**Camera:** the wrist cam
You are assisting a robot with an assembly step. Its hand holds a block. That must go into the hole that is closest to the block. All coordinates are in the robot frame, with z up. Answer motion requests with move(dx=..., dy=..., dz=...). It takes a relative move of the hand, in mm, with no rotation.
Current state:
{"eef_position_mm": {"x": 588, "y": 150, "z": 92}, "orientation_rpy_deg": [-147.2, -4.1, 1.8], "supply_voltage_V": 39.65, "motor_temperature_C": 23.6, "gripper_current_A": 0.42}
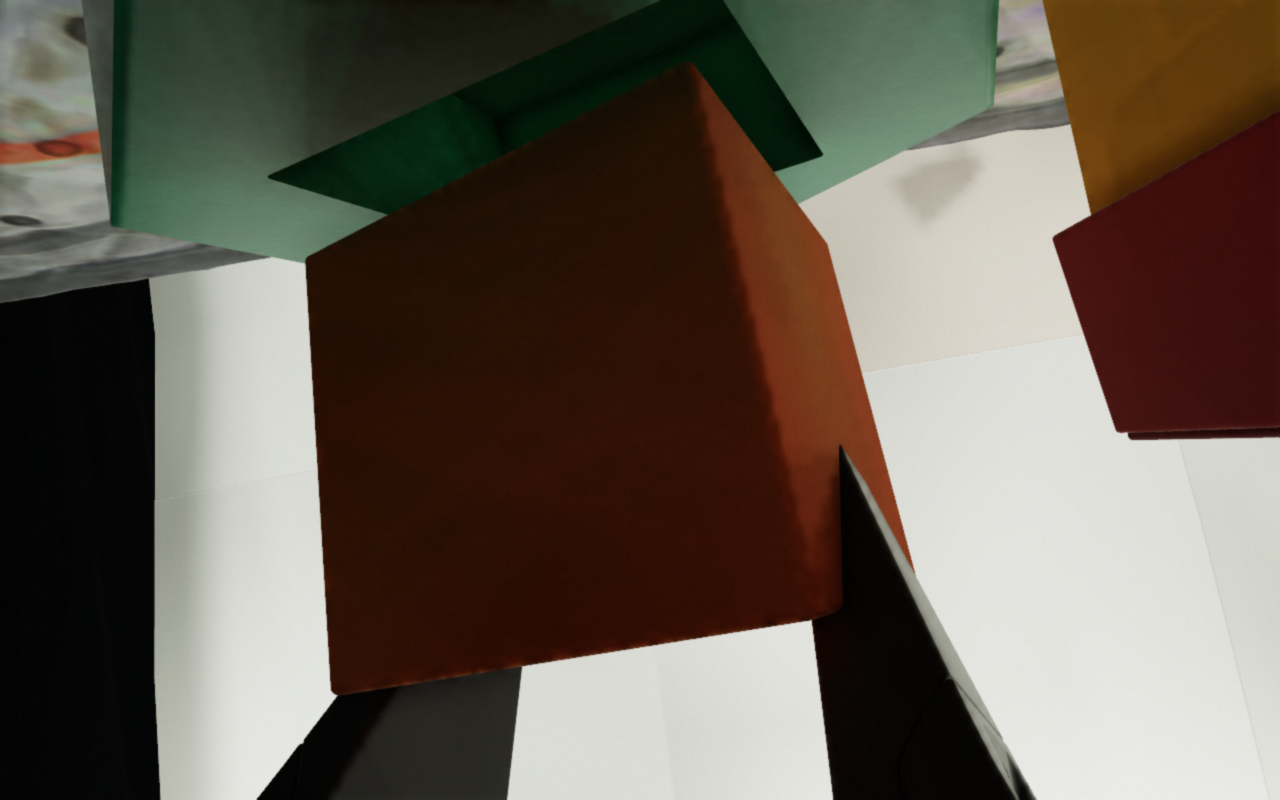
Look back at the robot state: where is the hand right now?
{"x": 588, "y": 150, "z": 92}
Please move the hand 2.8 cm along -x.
move(dx=-28, dy=0, dz=0)
